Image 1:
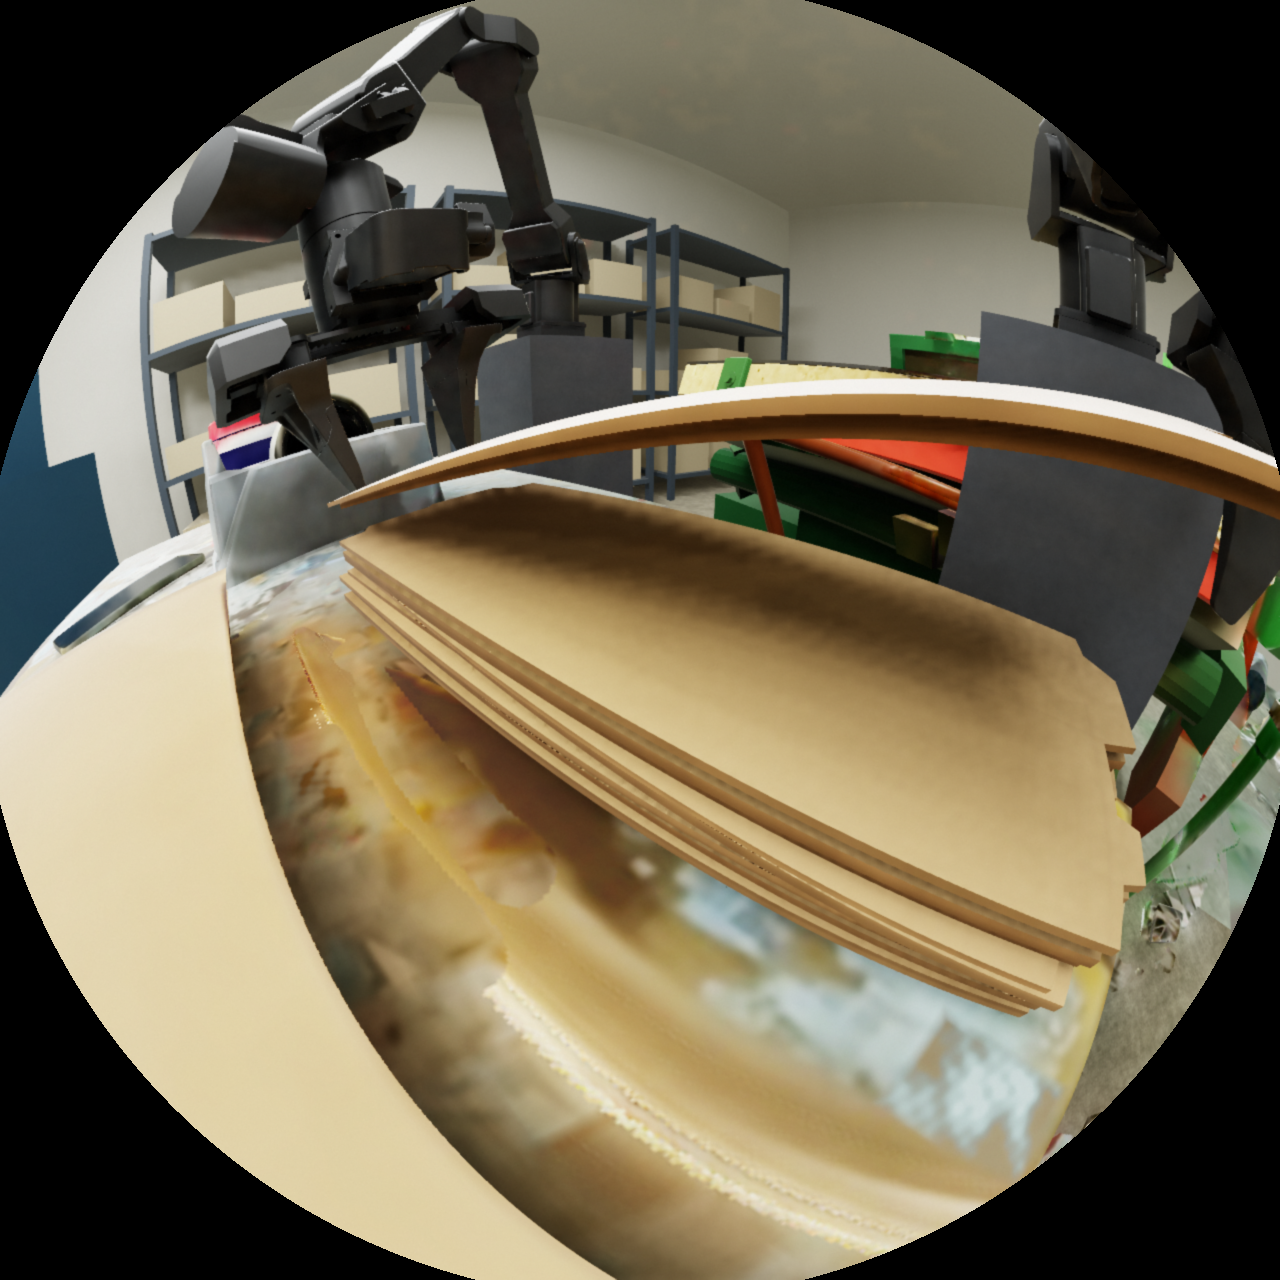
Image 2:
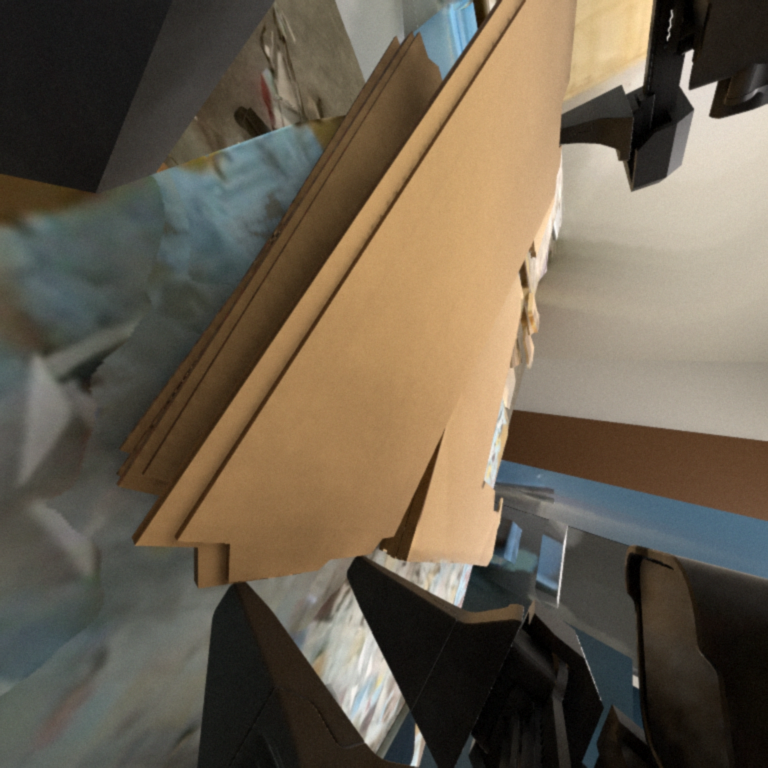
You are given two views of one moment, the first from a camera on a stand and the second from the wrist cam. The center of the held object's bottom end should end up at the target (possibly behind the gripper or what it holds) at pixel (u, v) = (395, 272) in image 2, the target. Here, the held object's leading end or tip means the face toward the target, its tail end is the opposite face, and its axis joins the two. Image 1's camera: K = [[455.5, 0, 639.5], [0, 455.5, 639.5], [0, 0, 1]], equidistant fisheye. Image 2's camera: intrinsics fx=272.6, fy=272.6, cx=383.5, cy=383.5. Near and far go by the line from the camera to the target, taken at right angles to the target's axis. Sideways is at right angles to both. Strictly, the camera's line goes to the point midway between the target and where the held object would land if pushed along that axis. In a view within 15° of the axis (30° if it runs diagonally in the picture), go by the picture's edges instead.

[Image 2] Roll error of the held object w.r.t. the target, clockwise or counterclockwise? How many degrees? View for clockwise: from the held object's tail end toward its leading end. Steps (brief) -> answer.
Across its leading end, its midline runs from [420, 113] to [478, 331]
Matched to the target, that would run from [420, 112] to [477, 332]
So it's rolled about 0°
Final answer: 0 degrees
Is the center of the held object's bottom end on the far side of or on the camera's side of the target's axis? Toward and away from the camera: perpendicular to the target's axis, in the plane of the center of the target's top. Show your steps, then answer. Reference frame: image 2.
Image 2: leading end at [459, 261], target at [395, 272]
Image 1: leading end at [648, 420], target at [656, 565]
Let g be the gap along the axis, d the offset away from image 2's camera, and s the offset downward in image 2
s ≈ 1.2 mm
In image 2 it looks 32.0 mm out along the axis: 0.83 g + 0.56 d = 32.0
In image 1 it looks 44.4 mm out along the axis: 0.93 g - 0.37 d - 0.09 s = 44.4
Solving: g = 44.4 mm, d = -8.7 mm
Final answer: Camera's side
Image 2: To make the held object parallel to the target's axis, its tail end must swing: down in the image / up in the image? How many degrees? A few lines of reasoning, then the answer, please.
Leading end at [459, 261]
10 mm back along its center line: [478, 261]
If it were straight, that would be at [479, 256]
The difference has a component of 4.5 px down in the image
At about 2.28 px/mm, that's 4.5 / 2.28 = 2.0 mm
Its tail end leans asin(2.0 / 10) = 12° that way, so its leading end points up in the image
Final answer: Up, 12 degrees
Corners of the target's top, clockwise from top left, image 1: [332, 537], [520, 480], [1103, 650], [1172, 968]
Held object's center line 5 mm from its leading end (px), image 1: [644, 404]
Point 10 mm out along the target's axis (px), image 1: [656, 535]
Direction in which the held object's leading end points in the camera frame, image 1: [0.20, 0.84, 0.50]
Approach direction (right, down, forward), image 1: [0.00, 0.85, 0.52]
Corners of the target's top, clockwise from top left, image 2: [426, 20], [477, 200], [362, 540], [113, 520]
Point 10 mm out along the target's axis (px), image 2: [409, 269]
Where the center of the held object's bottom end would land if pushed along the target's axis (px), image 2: [387, 276]
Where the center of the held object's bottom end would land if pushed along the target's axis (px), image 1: [646, 556]
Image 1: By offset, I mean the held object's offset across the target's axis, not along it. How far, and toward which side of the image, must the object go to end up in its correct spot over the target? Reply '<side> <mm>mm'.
right 3.1mm
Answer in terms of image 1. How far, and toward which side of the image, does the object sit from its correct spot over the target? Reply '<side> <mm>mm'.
left 3.1mm
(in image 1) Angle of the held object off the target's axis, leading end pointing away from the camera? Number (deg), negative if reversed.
-1
